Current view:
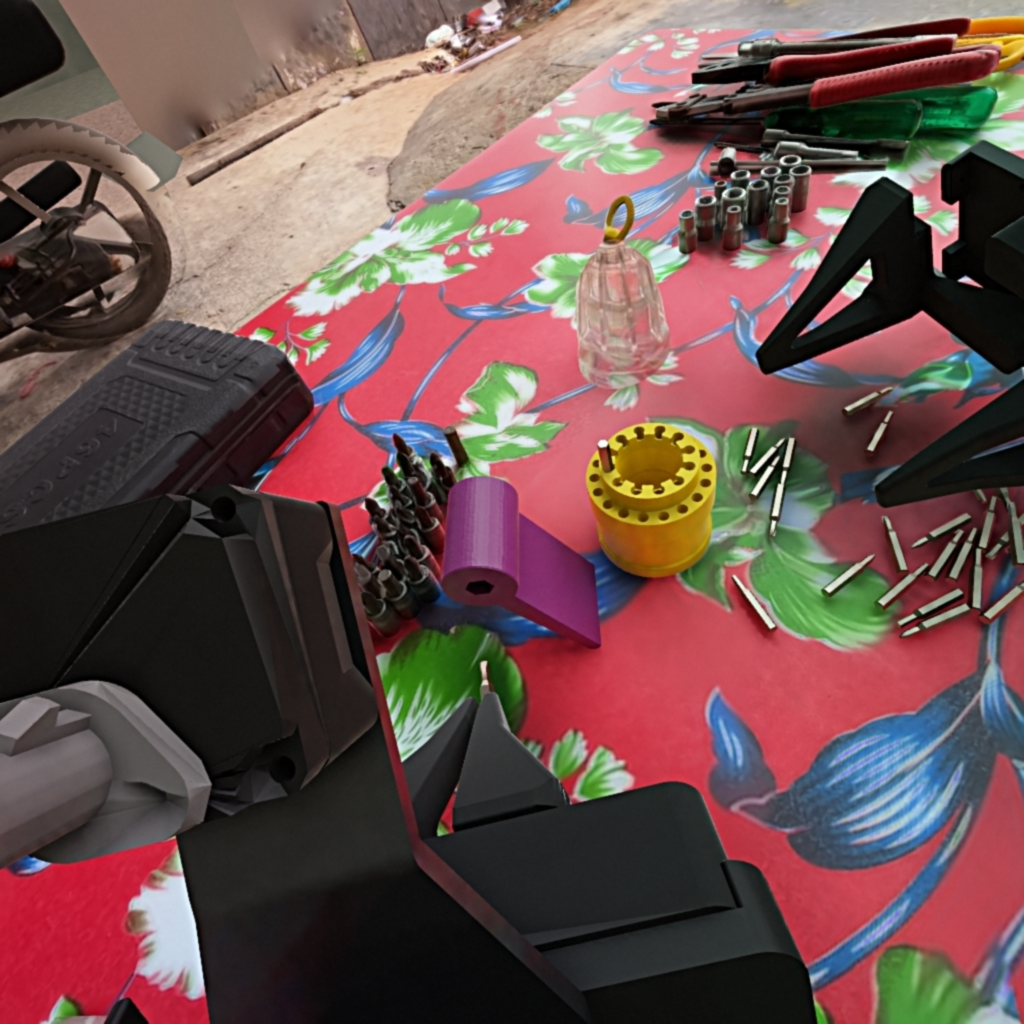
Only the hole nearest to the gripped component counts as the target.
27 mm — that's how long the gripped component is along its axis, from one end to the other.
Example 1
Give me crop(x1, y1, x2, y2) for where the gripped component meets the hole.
crop(380, 510, 580, 710)
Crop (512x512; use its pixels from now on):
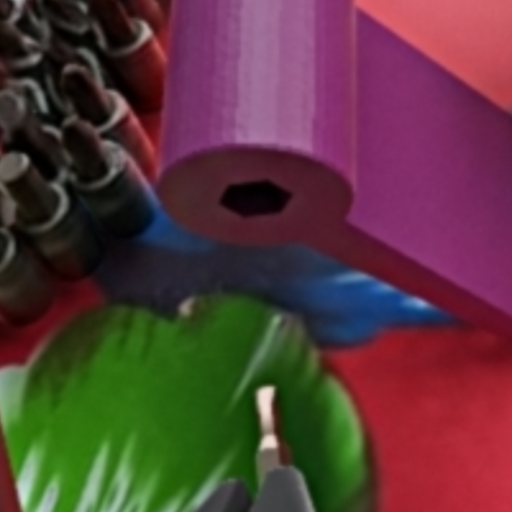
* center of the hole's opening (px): (255, 199)
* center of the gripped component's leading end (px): (265, 388)
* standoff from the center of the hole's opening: 25.5 mm
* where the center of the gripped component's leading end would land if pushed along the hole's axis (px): (271, 210)

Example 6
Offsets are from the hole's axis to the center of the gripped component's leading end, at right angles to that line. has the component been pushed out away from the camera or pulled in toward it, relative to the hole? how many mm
pushed out away from the camera, 3.1 mm

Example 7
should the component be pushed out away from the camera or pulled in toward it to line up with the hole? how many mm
pulled in toward the camera, 3.1 mm

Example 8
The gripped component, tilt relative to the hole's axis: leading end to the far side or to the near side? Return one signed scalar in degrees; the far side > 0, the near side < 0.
5

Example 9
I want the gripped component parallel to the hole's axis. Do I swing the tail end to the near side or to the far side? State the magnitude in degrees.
far side, 5°

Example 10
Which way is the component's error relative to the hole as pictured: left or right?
Right

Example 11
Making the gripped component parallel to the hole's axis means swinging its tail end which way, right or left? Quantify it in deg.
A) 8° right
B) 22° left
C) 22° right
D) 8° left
D

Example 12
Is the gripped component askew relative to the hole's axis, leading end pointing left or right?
left
